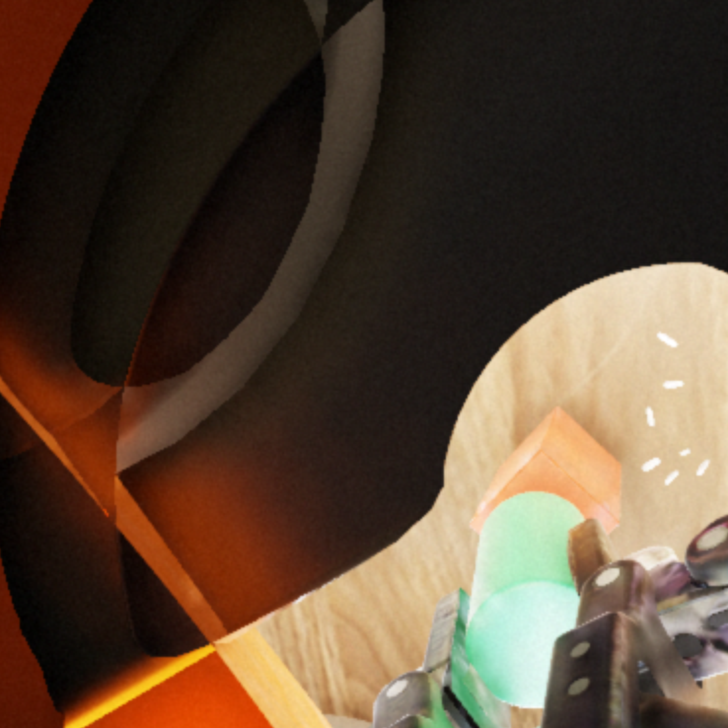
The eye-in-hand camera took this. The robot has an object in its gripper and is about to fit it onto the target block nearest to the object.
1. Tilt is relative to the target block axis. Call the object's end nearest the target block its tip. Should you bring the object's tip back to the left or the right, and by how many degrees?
The right, 7°
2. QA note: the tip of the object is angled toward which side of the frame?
Left
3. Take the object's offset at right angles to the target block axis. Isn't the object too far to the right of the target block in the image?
No
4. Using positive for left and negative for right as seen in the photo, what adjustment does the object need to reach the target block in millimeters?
-0.8 mm
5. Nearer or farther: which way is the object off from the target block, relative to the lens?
Farther
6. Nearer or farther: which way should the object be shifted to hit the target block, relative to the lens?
Nearer
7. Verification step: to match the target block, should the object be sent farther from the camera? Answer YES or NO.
NO
